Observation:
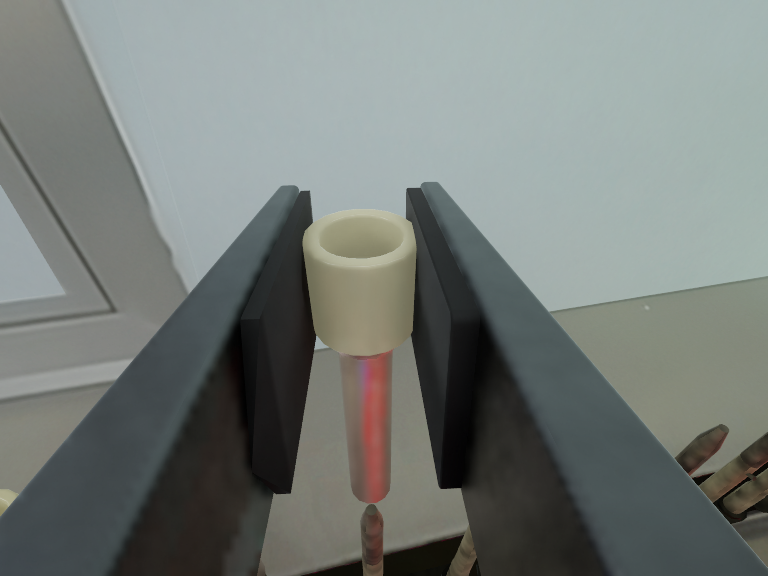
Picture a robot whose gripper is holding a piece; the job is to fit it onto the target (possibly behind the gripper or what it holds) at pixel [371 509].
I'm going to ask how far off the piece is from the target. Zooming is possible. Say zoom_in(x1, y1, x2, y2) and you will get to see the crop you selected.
zoom_in(300, 426, 450, 576)
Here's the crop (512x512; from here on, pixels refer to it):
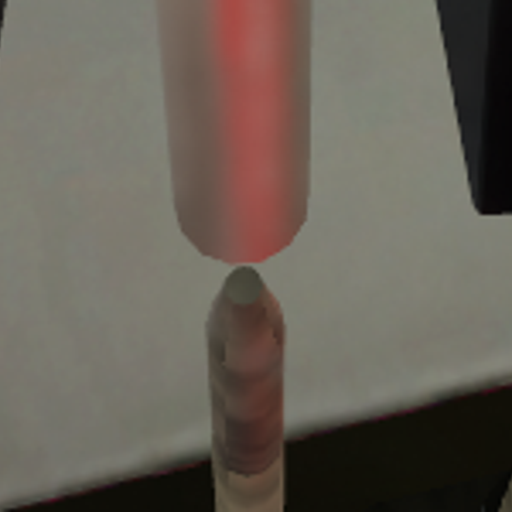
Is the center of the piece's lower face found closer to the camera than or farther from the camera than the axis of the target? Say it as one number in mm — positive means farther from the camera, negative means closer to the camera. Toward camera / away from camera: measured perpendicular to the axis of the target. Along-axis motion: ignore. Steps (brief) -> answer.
Bottom at (241, 196), target at (244, 285)
Gap along the axis ≈ 33.8 mm
Pushed straight on, it lands at (245, 332)
Its miss has a component of 47.1 px closer to the camera
Scale that way ≈ 10.12 px/mm
Offset = 47.1 / 10.12 = 4.7 mm
So: -4.7
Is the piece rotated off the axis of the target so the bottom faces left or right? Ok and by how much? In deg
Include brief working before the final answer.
Bottom at (241, 196)
20 mm back along its center line: (236, 66)
If it were straight, that would be at (238, 90)
The difference has a component of 1.6 px left
At about 12.48 px/mm, that's 1.6 / 12.48 = 0.1 mm
Its back end leans asin(0.1 / 20) = 0° that way
So: 0°
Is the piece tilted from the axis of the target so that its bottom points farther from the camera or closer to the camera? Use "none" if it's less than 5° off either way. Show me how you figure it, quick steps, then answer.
If it were straight, the piece would be seen about 22° from end-on
It's seen about 29° from end-on
Its back end leans 29 - 22 = 7° farther from the camera, so its bottom points closer to the camera
So: Closer
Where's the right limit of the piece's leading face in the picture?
(310, 193)
